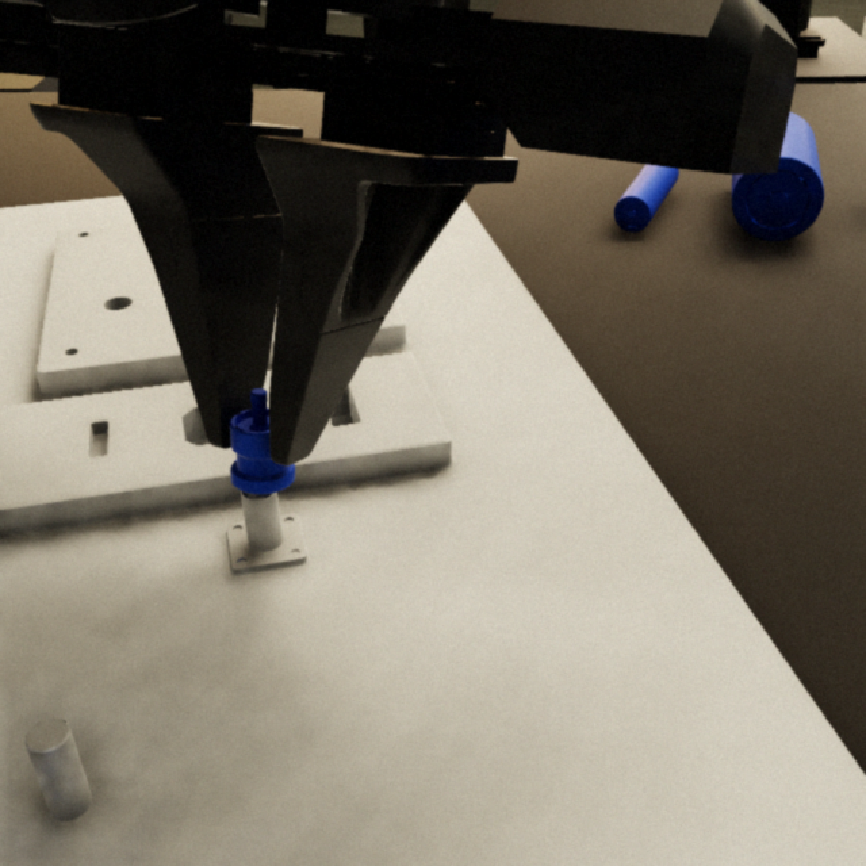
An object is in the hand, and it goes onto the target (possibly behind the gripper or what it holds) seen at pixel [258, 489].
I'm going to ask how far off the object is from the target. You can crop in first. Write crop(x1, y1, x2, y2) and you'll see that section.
crop(180, 340, 370, 530)
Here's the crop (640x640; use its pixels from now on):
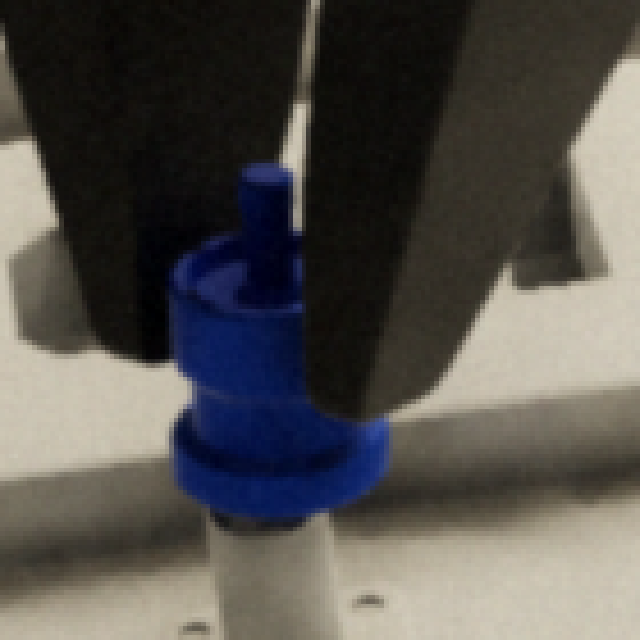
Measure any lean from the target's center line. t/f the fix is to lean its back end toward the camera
true
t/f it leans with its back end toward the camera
false
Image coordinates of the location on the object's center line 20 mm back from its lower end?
(267, 201)
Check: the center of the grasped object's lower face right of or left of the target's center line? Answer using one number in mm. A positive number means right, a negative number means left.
1
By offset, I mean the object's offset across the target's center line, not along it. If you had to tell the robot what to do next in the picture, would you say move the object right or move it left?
I'd say move it left.
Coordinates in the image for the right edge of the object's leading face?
(390, 458)
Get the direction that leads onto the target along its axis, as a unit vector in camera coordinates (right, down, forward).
[0.02, 0.83, 0.56]
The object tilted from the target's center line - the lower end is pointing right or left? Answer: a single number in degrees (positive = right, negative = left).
-4
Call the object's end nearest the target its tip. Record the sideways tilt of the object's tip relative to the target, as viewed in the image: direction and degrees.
Left, 4°
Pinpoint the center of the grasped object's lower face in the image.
(281, 467)
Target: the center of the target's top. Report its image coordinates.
(265, 502)
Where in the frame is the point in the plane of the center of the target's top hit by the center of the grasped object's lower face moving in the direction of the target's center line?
(287, 507)
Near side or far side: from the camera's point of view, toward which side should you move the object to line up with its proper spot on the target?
Far side
